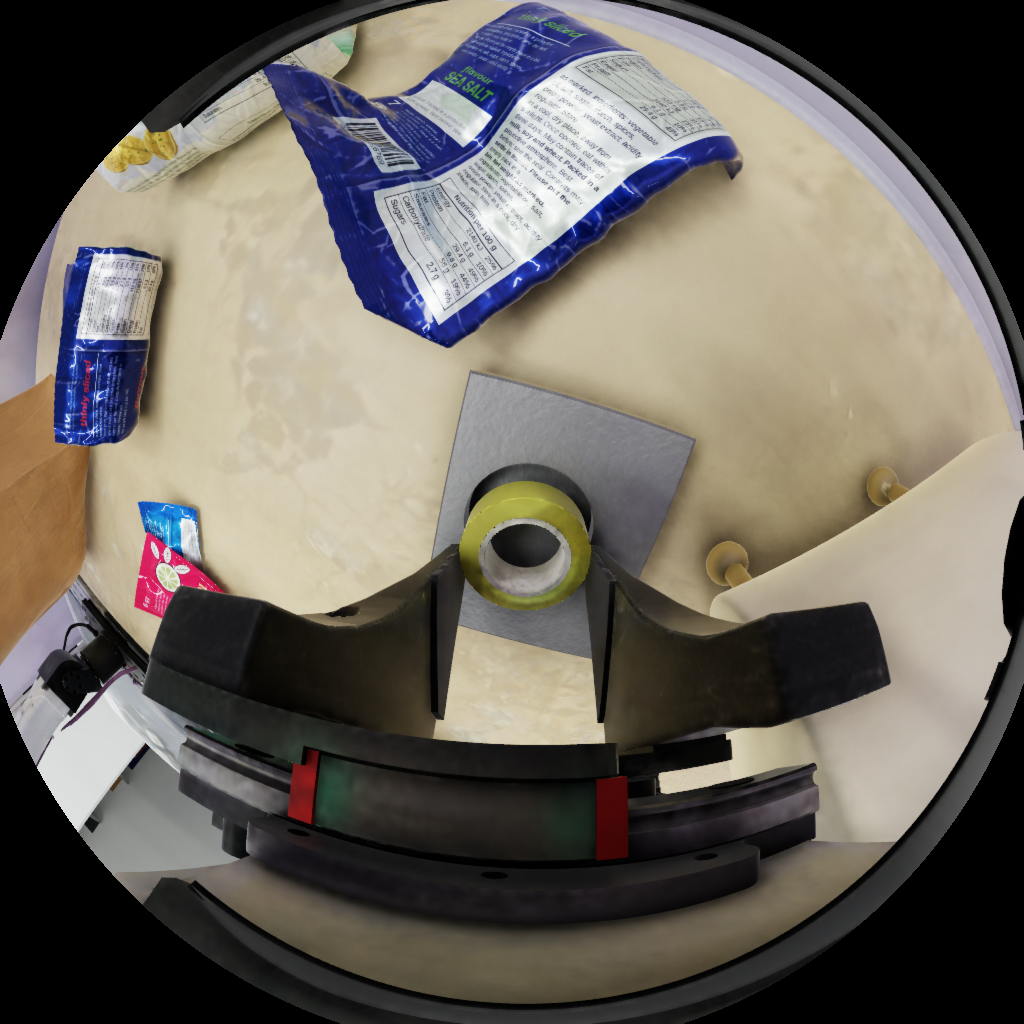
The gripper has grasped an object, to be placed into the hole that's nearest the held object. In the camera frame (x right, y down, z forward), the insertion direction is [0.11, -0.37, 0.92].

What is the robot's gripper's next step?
Tilt the object's tail end 4° left and 3° toward the camera, pivoting on its leading end. Shift the object 3.4 mm toward the camera. Then guide it straight in.

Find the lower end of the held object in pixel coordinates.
[525, 537]

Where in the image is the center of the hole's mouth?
[527, 527]

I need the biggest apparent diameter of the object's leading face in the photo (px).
120

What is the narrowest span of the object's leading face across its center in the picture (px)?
105

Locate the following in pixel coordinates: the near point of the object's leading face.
[535, 481]

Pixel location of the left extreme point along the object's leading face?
[466, 528]

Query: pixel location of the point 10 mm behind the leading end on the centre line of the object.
[525, 550]

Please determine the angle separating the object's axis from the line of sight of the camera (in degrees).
29

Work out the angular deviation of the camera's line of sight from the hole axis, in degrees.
24

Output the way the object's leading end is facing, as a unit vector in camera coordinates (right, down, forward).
[0.05, -0.42, 0.91]

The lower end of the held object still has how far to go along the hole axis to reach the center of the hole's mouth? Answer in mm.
2.7 mm

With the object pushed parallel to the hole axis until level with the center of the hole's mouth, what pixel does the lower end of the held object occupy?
[526, 534]
